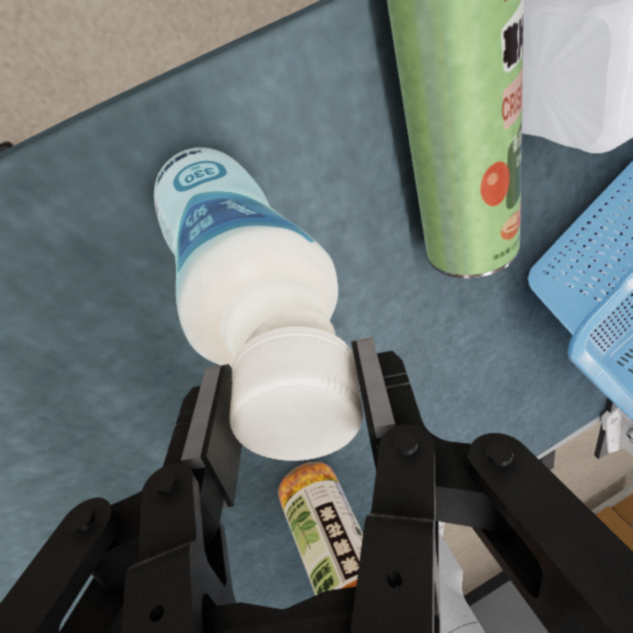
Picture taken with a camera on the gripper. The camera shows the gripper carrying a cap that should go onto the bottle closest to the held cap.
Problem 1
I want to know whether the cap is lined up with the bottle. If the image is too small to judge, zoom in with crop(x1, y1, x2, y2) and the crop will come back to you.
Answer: crop(180, 260, 420, 500)
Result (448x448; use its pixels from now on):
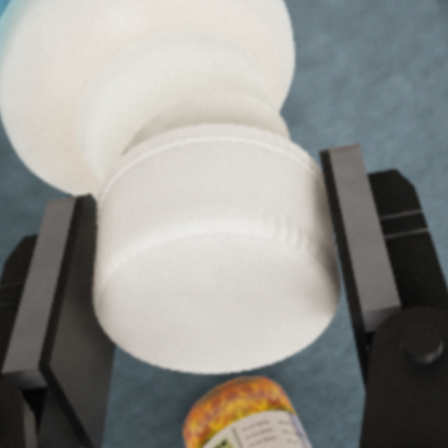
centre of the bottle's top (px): [205, 171]
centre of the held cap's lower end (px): [214, 207]
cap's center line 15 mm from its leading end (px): [217, 278]
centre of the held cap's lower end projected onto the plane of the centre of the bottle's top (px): [196, 173]
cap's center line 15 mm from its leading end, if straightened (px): [246, 267]
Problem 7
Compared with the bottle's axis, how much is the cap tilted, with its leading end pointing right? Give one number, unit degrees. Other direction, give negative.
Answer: 19
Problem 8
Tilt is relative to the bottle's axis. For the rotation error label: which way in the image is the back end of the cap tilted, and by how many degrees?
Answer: Left, 19°
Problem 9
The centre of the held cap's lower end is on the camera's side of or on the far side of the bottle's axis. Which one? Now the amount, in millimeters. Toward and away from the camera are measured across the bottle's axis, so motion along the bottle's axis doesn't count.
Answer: 0.8 mm to the camera's side
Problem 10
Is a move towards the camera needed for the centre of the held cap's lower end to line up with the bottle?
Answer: no
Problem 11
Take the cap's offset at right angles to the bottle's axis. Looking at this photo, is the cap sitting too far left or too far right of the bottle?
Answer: It's sitting too far left.
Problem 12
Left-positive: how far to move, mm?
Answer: -1.6 mm
